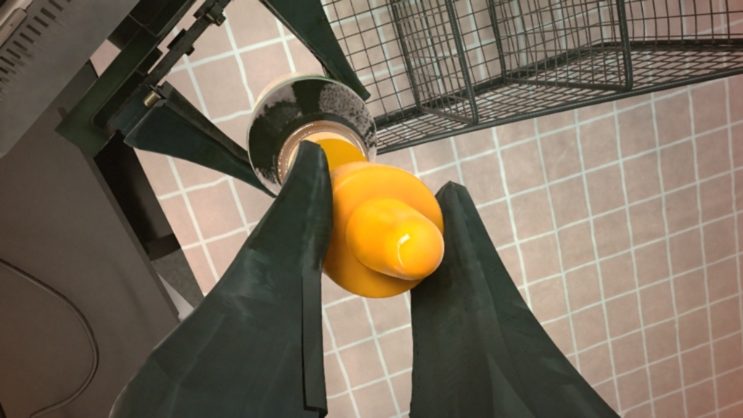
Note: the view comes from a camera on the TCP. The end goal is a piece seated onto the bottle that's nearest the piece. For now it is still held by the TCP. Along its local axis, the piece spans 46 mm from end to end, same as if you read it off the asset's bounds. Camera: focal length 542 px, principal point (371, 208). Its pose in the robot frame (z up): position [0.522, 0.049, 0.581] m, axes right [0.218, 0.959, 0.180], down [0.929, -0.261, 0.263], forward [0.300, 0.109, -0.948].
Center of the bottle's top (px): (330, 179)
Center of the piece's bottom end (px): (362, 223)
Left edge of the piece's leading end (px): (300, 227)
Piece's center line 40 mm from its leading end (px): (409, 247)
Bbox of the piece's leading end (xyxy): [300, 161, 421, 285]
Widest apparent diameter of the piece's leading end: 124 px
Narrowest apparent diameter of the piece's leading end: 120 px
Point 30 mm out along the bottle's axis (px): (343, 203)
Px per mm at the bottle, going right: 3.2
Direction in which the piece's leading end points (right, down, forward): [-0.23, -0.08, 0.97]
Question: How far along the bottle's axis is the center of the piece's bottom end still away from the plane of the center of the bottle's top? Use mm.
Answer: Hard to tell from nearly end-on: about 31 to 49 mm. A side view would settle it.
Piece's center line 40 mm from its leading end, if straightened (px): (397, 286)
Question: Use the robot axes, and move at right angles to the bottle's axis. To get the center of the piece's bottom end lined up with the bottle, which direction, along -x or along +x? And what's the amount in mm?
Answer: -x, 5.4 mm
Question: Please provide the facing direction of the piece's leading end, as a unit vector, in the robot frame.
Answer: [0.16, -0.09, -0.98]
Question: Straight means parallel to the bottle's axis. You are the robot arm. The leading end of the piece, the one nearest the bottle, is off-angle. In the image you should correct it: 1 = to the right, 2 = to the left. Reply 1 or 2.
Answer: 1
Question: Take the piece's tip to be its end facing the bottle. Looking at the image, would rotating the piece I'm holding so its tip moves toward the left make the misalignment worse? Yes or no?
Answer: Yes
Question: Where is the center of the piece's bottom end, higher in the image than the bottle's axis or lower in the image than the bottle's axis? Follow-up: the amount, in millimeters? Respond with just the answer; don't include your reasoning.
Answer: Lower, 4.5 mm
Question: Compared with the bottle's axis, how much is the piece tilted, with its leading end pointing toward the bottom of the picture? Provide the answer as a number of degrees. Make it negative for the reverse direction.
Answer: 10
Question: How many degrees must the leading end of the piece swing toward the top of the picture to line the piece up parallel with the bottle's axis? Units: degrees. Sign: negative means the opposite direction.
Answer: 10
